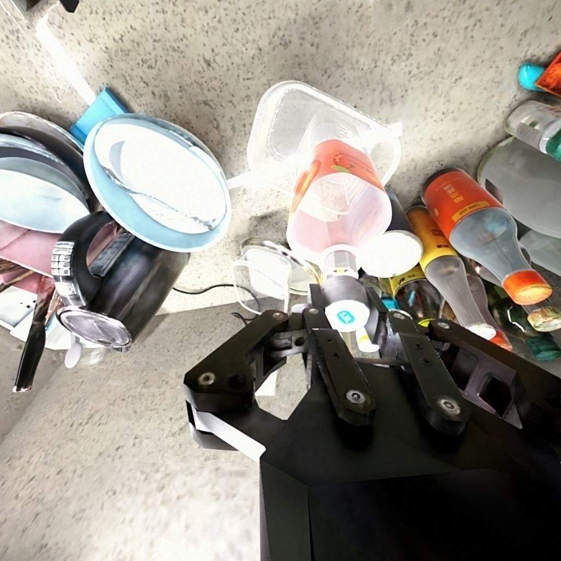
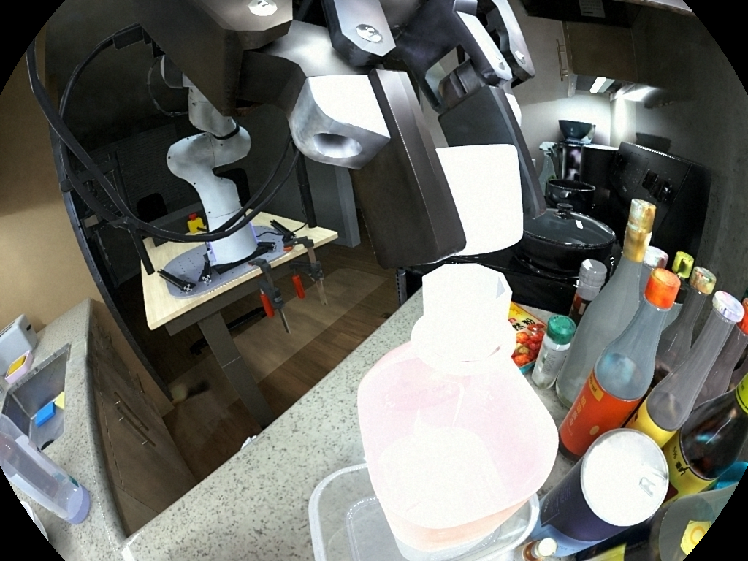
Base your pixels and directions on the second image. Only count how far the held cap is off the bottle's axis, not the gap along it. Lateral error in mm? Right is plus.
-2 mm

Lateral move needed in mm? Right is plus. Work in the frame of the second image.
2 mm

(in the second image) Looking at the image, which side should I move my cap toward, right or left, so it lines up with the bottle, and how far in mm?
Right, 2 mm

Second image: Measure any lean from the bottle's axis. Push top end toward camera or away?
toward

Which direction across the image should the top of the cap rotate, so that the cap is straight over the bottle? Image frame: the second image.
Right

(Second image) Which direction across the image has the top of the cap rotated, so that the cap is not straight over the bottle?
Left

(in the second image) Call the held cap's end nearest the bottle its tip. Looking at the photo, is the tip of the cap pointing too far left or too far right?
It's pointing too far right.
